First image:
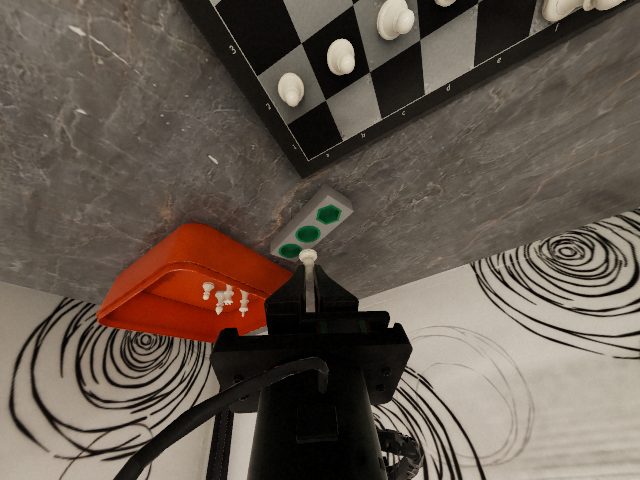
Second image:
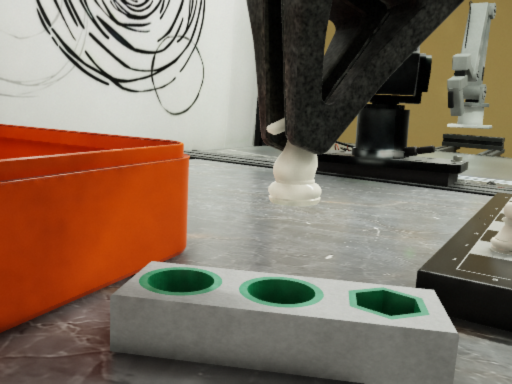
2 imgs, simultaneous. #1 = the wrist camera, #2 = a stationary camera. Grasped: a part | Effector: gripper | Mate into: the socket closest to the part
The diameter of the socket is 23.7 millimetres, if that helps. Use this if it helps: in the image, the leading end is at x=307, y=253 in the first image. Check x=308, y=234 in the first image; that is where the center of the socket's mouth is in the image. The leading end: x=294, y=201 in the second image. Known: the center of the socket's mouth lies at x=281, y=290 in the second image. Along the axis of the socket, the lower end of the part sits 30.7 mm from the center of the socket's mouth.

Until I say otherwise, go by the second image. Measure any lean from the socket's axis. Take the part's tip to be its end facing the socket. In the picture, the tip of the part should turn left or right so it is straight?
left

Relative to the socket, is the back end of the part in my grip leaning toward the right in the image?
No

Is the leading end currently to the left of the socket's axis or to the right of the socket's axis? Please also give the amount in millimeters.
2.4 mm right

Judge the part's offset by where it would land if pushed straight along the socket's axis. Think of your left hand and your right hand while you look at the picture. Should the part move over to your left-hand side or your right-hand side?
It should move over to the left-hand side.

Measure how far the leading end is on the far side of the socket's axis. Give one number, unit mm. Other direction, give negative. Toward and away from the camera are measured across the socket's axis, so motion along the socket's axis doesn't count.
5.4

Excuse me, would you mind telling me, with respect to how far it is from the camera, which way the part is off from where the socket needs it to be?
Too far from the camera
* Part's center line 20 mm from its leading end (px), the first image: x=309, y=270
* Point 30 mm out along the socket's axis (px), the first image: x=310, y=255
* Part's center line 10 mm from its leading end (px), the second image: x=295, y=173
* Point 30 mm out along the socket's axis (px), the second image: x=286, y=206
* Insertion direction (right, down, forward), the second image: [-0.06, 0.98, 0.17]
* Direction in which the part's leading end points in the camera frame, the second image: [-0.03, 0.99, 0.16]
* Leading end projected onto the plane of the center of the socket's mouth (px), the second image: x=288, y=286
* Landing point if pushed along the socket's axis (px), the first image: x=305, y=231

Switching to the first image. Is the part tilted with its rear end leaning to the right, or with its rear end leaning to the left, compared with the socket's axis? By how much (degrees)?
1 degree left
